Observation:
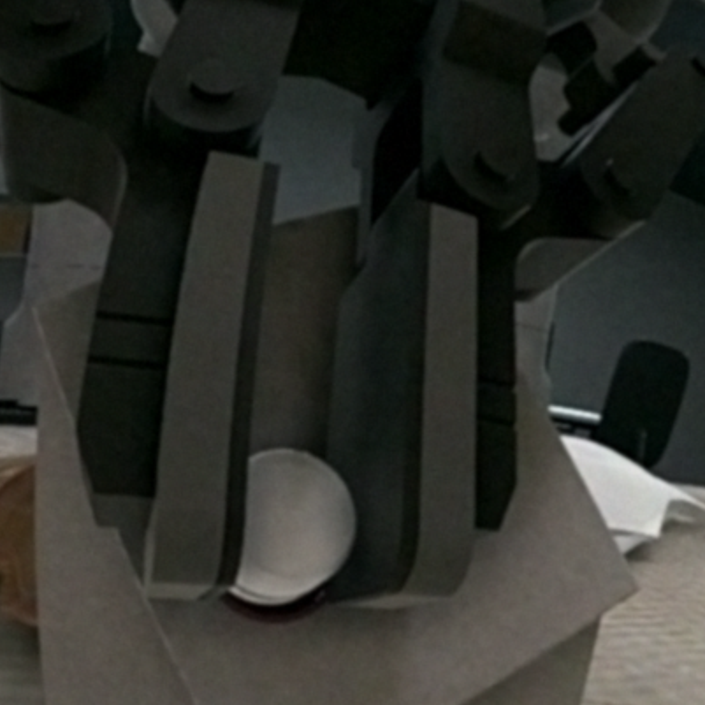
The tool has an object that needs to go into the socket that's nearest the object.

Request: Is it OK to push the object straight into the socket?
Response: No. Tilt the object's rear end 7° left, pivoting on its leading end. Shift the object 1.6 mm right and 0.6 mm up in the image. Then slide it straight in.
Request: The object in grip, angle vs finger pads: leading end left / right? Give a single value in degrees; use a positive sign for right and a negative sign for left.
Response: 0
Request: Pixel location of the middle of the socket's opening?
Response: (273, 552)
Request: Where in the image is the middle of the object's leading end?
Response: (267, 537)
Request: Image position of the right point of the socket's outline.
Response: (336, 558)
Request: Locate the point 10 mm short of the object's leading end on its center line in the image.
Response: (292, 513)
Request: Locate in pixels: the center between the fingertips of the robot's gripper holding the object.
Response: (291, 511)
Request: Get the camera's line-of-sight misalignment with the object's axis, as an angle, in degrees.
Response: 18
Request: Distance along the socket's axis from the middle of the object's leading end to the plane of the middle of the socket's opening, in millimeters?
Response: Hard to tell when looking along the axis: roughly 3 to 14 mm. A side view would settle it.
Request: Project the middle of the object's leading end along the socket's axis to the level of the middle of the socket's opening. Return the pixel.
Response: (260, 557)
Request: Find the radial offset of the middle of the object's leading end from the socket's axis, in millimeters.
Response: 1.7
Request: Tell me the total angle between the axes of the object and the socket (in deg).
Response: 7
